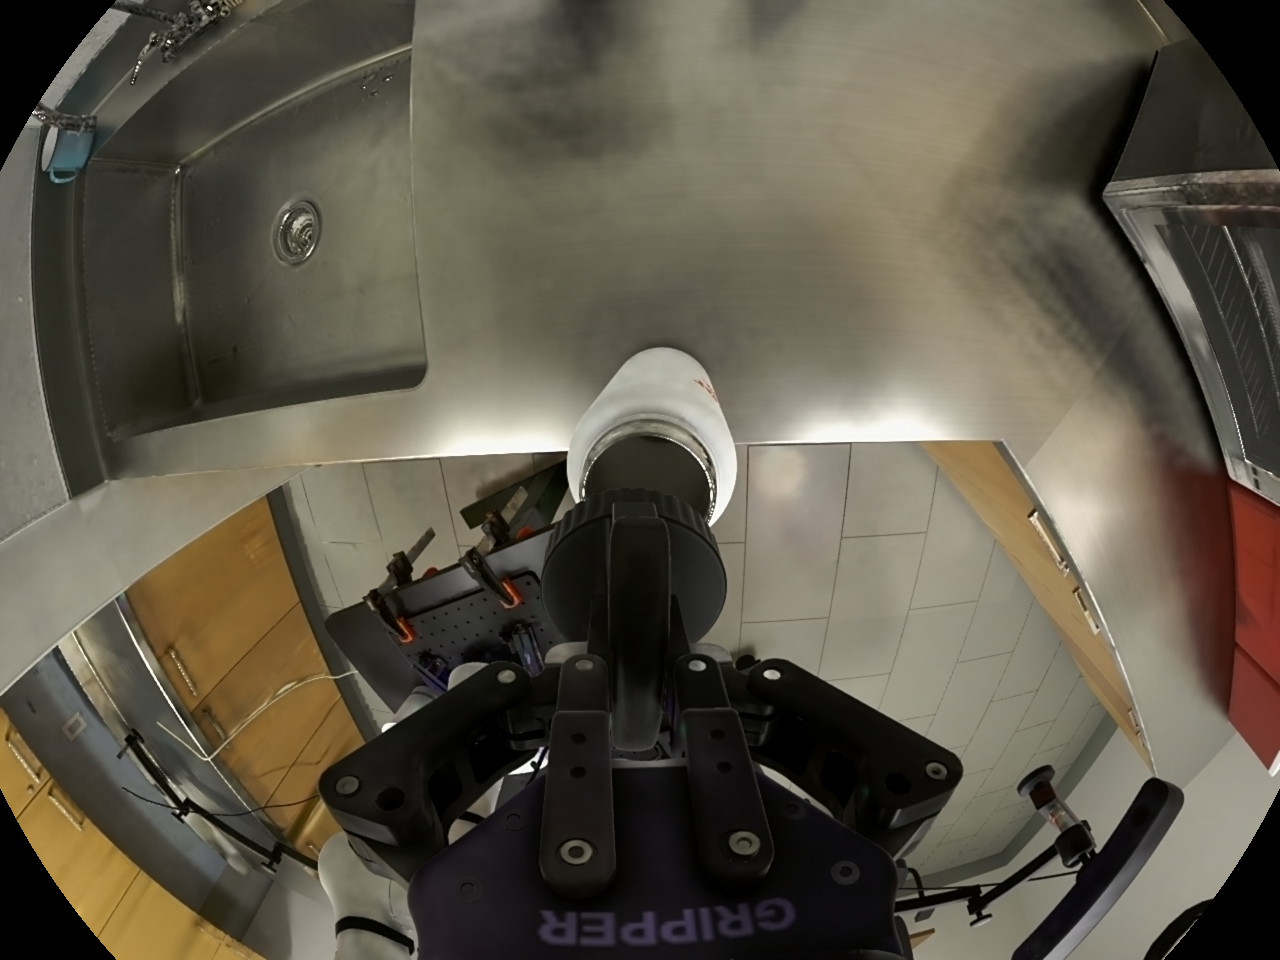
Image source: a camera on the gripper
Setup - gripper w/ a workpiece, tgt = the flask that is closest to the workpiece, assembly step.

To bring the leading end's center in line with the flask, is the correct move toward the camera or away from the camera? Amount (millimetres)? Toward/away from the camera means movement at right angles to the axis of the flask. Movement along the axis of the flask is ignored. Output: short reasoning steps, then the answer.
Leading end at [632, 565], flask at [646, 497]
Gap along the axis ≈ 36.6 mm
Pushed straight on, it lands at [639, 524]
Its miss has a component of 28.4 px away from the camera
Scale that way ≈ 1.97 px/mm
Offset = 28.4 / 1.97 = 14.4 mm
=> 14.4 mm toward
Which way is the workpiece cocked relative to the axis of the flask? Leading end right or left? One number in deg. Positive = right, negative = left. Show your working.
Leading end at [632, 565]
50 mm back along its center line: [633, 648]
If it were straight, that would be at [618, 646]
The difference has a component of 15.2 px right
At about 3.21 px/mm, that's 15.2 / 3.21 = 4.7 mm
Its back end leans asin(4.7 / 50) = 5° that way, so its leading end points left
=> -5
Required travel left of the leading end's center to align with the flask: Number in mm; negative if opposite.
-1.5
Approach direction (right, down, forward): [0.07, -0.36, 0.93]
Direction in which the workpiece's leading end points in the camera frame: [-0.02, -0.38, 0.93]
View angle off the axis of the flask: 23 degrees
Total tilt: 5 degrees
